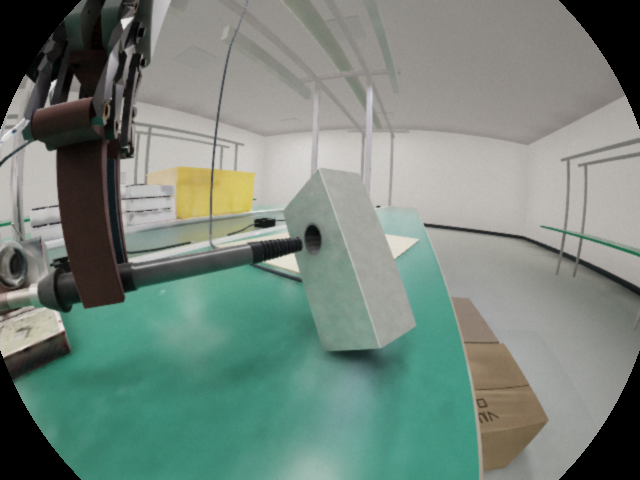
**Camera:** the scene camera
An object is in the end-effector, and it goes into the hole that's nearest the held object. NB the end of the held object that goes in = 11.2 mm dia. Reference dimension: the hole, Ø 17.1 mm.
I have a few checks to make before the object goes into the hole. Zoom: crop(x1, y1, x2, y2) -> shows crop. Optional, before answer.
crop(240, 190, 350, 300)
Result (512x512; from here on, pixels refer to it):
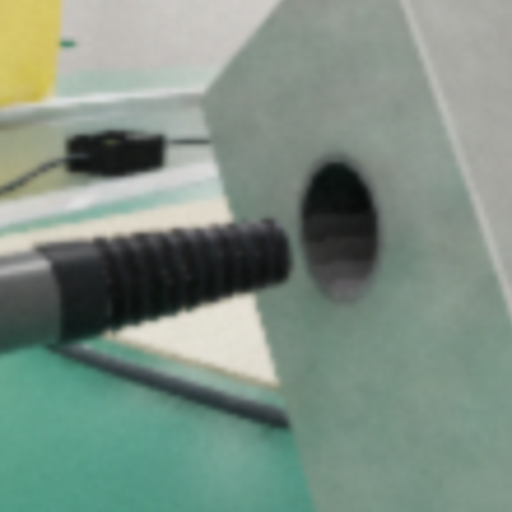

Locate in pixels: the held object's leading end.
(278, 250)

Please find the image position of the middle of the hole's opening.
(338, 228)

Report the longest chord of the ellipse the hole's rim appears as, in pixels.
133 px

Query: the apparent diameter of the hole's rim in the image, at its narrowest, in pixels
75 px

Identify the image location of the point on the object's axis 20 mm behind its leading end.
(132, 279)

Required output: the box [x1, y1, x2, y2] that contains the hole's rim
[302, 162, 377, 294]

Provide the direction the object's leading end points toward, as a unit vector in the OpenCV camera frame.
[0.80, -0.16, 0.58]

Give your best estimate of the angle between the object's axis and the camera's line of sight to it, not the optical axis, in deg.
60 degrees

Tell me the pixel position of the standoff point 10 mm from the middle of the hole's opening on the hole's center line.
(272, 234)

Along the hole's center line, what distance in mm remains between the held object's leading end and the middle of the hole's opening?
9 mm

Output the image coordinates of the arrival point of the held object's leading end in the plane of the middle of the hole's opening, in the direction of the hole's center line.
(340, 244)

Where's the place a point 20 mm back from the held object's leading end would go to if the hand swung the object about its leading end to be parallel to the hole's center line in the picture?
(131, 265)

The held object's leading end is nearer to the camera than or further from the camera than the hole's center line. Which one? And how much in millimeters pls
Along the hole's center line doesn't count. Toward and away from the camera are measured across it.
0 mm

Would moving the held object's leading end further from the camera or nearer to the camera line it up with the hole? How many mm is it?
0 mm

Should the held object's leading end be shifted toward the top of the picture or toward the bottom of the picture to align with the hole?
up

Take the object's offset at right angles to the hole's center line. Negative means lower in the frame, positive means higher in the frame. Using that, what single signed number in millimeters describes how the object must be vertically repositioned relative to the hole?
+2 mm

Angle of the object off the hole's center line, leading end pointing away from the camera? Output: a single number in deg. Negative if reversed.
-1

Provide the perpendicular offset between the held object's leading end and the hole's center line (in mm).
2 mm
